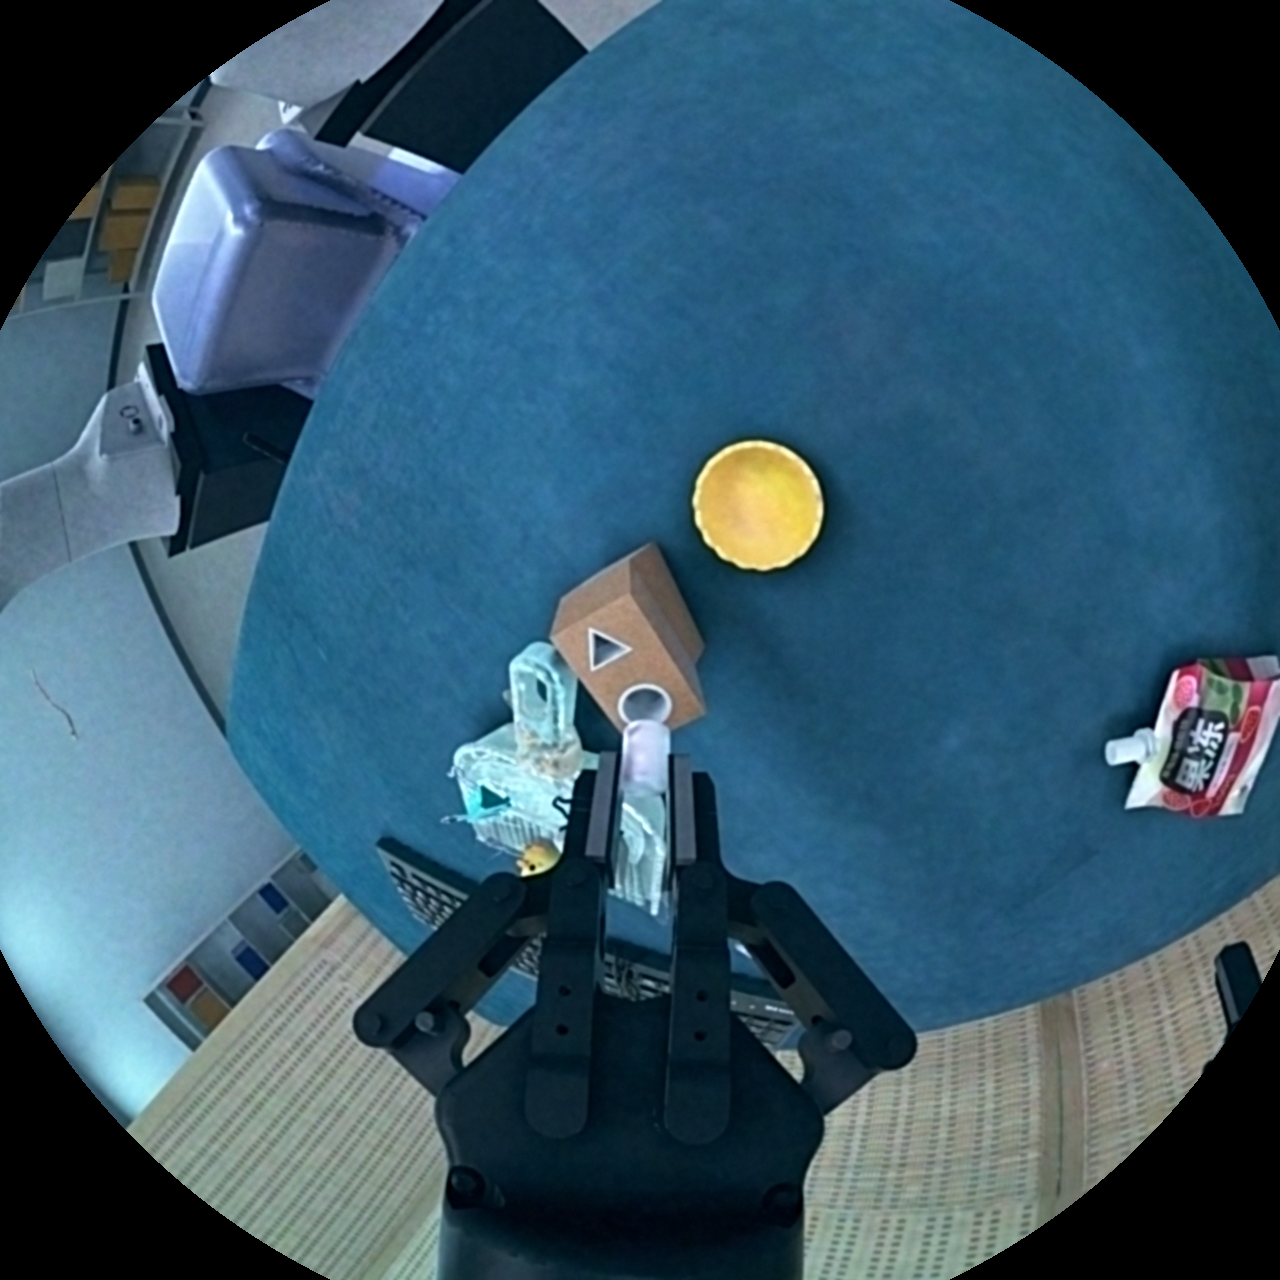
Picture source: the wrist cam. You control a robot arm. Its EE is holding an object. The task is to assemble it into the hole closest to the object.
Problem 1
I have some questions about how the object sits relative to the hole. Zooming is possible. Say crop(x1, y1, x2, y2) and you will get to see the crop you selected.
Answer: crop(570, 660, 730, 820)
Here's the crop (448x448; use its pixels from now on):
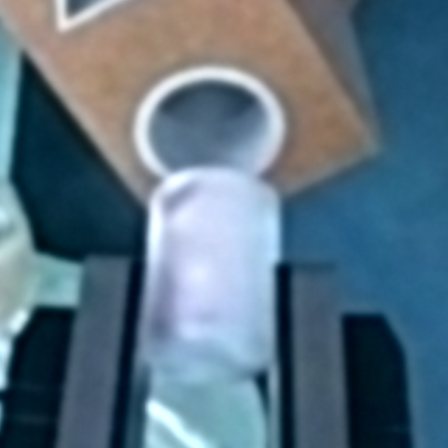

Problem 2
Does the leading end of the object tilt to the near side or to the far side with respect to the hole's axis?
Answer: Near side

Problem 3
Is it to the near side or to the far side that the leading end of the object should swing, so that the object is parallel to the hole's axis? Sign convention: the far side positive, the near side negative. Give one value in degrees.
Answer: 22

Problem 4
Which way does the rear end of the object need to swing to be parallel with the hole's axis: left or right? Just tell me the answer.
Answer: Right

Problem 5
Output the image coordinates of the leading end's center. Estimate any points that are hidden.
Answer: [215, 196]

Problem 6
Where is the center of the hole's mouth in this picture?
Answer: [209, 131]

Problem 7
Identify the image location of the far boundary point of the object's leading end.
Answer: [220, 227]

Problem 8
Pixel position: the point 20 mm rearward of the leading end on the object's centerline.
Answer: [209, 352]

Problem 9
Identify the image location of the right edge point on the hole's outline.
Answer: [272, 126]

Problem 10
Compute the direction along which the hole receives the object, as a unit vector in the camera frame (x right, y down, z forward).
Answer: [-0.03, -0.45, 0.89]

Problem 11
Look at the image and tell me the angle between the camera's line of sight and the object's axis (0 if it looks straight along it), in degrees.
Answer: 59 degrees

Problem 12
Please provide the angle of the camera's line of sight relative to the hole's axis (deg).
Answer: 35 degrees

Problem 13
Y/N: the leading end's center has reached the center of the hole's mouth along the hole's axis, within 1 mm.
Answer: No

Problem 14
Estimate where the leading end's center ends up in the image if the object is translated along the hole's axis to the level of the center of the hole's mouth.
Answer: [210, 131]

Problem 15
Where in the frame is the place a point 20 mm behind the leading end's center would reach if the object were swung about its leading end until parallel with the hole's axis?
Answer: [224, 310]

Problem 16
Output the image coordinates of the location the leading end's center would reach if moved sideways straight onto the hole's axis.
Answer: [214, 196]

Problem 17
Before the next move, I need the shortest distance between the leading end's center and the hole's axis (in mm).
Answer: 0.2 mm
